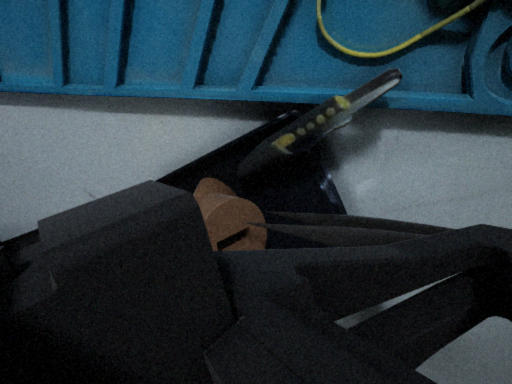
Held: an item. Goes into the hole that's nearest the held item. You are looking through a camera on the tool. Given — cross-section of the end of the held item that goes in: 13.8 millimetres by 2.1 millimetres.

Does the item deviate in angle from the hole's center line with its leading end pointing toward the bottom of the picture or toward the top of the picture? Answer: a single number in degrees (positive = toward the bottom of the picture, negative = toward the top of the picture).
+5
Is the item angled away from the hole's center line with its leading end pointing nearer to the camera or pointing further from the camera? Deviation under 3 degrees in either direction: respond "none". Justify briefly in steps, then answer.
Leading end at (255,216)
50 mm back along its center line: (364,233)
If it were straight, that would be at (354,243)
The difference has a component of 8.4 px further from the camera
At about 1.57 px/mm, that's 8.4 / 1.57 = 5.4 mm
Its tail end leans asin(5.4 / 50) = 6° that way, so its leading end points nearer to the camera
=> nearer
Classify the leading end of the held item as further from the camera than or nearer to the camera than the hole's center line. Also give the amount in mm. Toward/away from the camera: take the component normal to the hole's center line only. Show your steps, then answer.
Leading end at (255,216), hole at (234,241)
Gap along the axis ≈ 5.9 mm
Pushed straight in, it lands at (247,214)
Its miss has a component of 3.6 px further from the camera
Scale that way ≈ 1.66 px/mm
Offset = 3.6 / 1.66 = 2.2 mm
=> further, 2.2 mm
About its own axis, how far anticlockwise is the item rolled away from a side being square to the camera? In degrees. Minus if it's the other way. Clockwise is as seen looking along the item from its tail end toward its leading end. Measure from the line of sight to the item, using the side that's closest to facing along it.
+28
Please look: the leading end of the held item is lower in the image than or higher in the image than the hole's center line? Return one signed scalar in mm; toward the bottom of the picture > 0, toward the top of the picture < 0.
-13.6
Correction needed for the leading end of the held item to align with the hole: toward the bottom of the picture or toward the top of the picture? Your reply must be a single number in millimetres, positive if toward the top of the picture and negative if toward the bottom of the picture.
-13.6
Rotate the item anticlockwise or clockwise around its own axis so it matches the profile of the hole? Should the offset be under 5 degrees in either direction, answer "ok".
ok
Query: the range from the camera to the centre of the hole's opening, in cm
13.8 cm
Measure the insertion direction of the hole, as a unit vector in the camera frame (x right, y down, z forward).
[-0.64, -0.11, 0.76]
